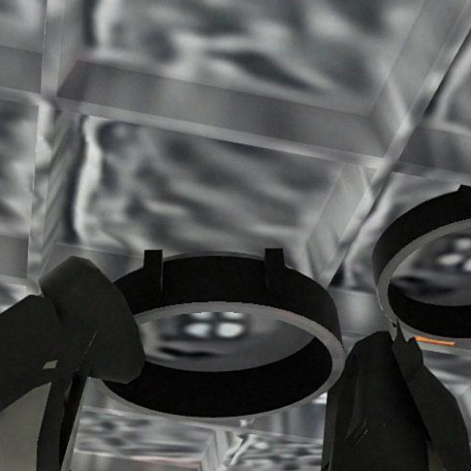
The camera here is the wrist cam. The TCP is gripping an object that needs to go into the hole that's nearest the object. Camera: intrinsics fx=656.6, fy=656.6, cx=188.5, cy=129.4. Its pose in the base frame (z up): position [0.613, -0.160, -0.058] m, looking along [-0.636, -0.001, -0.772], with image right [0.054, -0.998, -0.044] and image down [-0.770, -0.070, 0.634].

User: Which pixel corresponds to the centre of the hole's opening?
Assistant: (192,229)
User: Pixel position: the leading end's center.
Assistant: (213,311)
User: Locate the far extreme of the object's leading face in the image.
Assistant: (209,363)
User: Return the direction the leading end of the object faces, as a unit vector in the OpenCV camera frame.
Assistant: [0.00, -0.71, 0.71]
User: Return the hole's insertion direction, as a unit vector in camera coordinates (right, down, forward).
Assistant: [0.04, -0.63, 0.77]
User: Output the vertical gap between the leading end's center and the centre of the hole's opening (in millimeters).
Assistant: 23.9
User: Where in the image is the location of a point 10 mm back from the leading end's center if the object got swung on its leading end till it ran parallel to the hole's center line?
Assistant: (212,358)
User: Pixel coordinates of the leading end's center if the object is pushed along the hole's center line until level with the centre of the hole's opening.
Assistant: (214,220)
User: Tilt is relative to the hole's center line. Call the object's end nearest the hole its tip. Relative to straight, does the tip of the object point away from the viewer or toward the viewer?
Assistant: toward
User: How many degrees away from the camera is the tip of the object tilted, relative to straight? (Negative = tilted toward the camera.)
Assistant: -6°
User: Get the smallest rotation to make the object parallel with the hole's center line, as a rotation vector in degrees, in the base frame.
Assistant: [-3, 6, 0]
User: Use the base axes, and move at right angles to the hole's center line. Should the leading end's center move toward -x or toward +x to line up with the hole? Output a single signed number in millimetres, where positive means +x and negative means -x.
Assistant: -3.6
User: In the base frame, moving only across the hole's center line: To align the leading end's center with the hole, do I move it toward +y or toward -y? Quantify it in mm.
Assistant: 4.8 mm +y
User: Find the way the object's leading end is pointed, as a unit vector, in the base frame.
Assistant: [0.10, 0.05, -0.99]
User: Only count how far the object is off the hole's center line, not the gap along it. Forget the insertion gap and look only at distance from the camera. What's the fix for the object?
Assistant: Move it away from the camera.
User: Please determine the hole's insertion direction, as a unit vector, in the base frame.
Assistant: [0.00, 0.00, -1.00]
